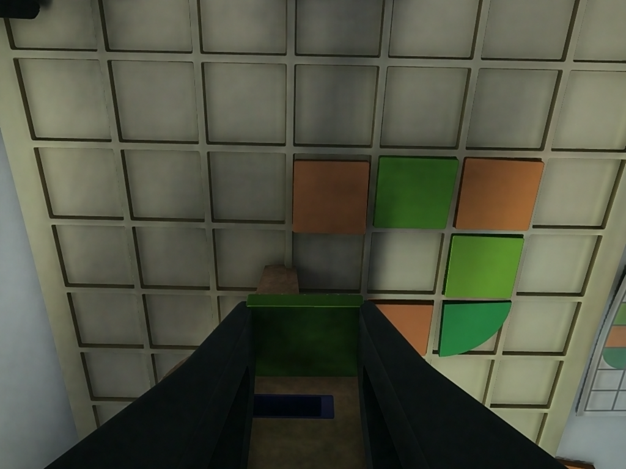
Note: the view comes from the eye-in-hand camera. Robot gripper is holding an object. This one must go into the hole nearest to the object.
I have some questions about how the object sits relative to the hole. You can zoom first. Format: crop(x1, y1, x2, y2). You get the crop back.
crop(120, 149, 440, 469)
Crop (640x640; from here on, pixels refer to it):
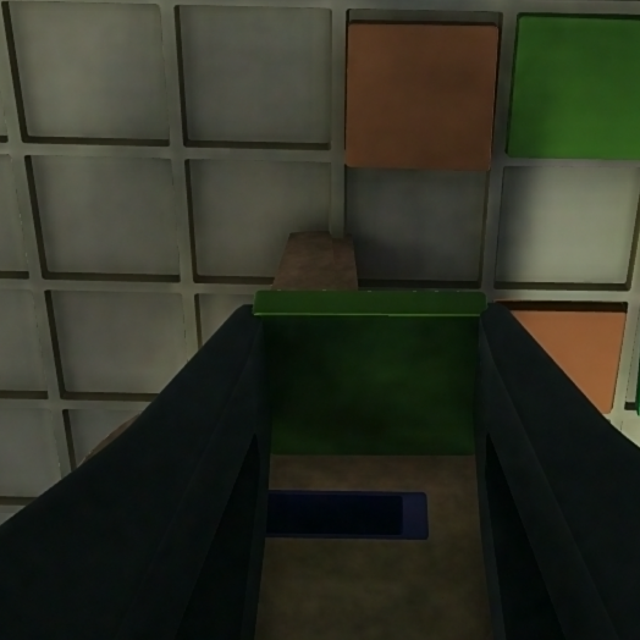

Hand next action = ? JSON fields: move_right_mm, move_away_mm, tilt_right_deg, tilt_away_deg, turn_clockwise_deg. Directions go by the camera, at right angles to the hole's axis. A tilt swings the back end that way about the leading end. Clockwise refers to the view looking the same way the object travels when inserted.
{"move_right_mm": -10.8, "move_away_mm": -3.3, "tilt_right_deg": 1, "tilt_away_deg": 13, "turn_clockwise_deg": 1}
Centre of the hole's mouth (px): (288, 513)
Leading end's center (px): (373, 443)
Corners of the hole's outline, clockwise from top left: (178, 492), (402, 495), (403, 535), (168, 531)
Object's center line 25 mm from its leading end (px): (375, 309)
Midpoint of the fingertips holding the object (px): (371, 343)
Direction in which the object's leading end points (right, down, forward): [-0.02, 0.77, 0.64]
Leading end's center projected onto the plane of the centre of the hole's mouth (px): (372, 492)
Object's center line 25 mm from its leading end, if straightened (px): (376, 276)
